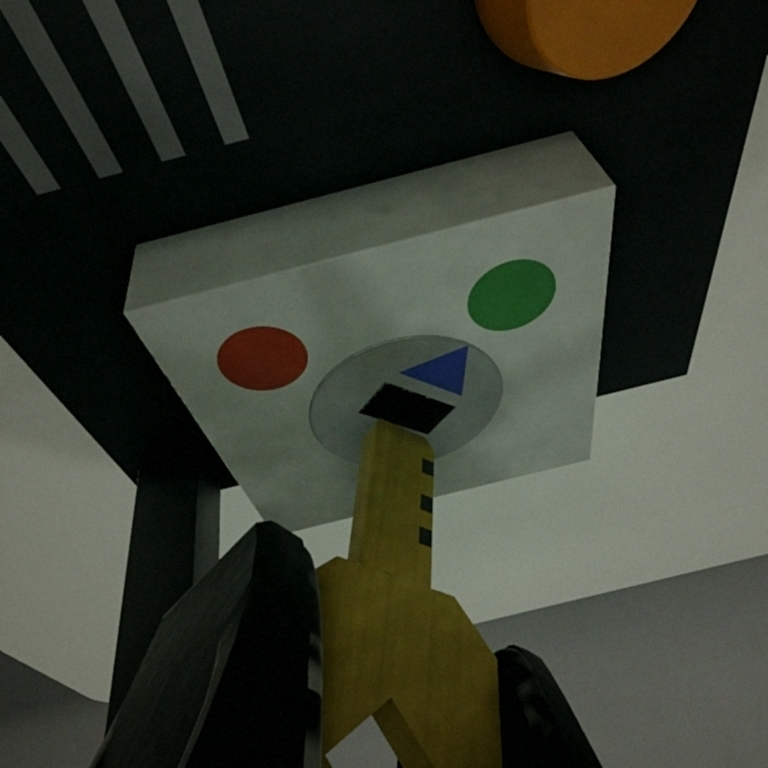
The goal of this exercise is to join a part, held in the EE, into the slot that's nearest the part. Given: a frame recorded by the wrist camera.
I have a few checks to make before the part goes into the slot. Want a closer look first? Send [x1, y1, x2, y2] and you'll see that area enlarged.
[280, 320, 690, 730]
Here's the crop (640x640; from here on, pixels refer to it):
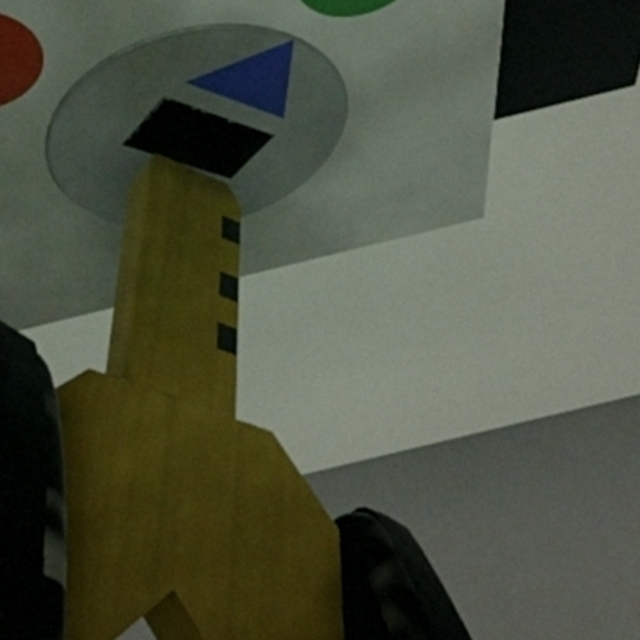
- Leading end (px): x=187, y=173
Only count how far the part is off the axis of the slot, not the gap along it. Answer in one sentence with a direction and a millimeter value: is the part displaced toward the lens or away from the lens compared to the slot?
It is displaced 0.9 mm toward the lens.
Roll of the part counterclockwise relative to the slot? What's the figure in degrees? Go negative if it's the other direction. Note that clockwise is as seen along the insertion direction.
5
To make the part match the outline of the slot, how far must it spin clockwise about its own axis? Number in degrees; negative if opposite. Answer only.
5
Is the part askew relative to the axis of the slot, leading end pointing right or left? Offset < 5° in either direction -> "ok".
Right
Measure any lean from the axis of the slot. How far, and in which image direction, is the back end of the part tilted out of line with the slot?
13° to the left
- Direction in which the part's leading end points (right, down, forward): [0.08, -0.71, 0.70]
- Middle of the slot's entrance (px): x=199, y=139
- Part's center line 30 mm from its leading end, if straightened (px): x=258, y=488
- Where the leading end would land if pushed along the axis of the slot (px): x=179, y=138
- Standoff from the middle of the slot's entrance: 4.4 mm
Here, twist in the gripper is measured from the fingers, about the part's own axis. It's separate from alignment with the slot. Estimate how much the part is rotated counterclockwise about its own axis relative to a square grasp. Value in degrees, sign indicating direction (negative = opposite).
10
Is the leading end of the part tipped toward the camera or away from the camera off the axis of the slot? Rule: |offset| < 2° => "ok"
Away
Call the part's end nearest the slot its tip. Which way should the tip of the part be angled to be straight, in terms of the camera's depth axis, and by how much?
Toward the camera, 4°
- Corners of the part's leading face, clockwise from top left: x=153, y=146, x=236, y=182, x=219, y=198, x=137, y=163
